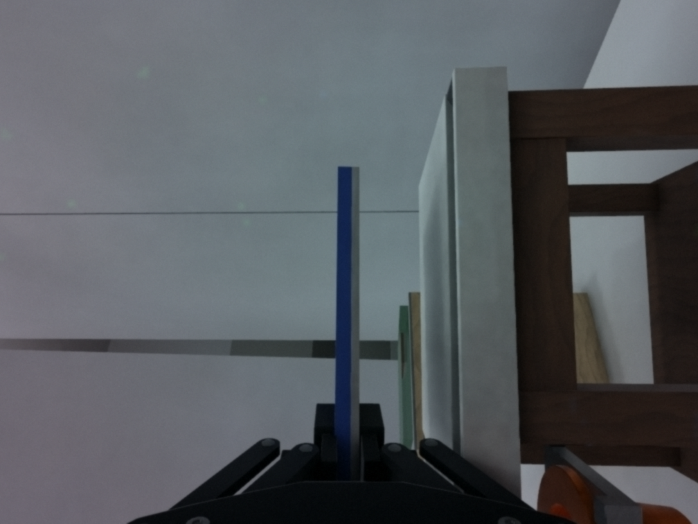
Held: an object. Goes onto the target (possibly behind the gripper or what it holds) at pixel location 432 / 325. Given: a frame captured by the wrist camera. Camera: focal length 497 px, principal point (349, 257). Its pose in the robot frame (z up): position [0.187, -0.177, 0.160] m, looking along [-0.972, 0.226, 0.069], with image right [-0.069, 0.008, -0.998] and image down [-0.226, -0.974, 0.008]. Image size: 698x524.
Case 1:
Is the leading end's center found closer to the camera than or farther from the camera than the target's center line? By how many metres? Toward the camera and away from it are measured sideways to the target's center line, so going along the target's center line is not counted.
Can't tell exactly from this view: probably between 0.0180 m closer and 0.0000 m. A closer look or another angle would help.
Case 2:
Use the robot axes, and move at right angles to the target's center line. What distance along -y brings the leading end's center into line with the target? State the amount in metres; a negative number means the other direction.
-0.0068
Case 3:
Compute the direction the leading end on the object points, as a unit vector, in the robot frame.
[-0.10, 0.00, -1.00]
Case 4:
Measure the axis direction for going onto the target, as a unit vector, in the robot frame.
[0.00, 0.00, -1.00]
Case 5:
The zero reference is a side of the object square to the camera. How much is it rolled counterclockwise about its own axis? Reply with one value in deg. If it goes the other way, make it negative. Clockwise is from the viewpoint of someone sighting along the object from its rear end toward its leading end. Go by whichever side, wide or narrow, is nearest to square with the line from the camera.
5.7
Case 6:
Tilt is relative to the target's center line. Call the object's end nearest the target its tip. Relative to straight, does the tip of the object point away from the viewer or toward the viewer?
away
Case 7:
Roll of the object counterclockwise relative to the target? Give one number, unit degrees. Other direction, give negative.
9.8
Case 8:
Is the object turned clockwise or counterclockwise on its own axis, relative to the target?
counterclockwise
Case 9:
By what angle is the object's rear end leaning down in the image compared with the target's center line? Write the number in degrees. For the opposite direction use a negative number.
-0.3
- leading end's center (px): (353, 342)
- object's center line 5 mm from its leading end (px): (340, 342)
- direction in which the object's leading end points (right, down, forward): [1.00, 0.01, 0.03]
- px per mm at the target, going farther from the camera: 0.2
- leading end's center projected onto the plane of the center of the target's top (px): (434, 342)
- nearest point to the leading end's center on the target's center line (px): (354, 325)
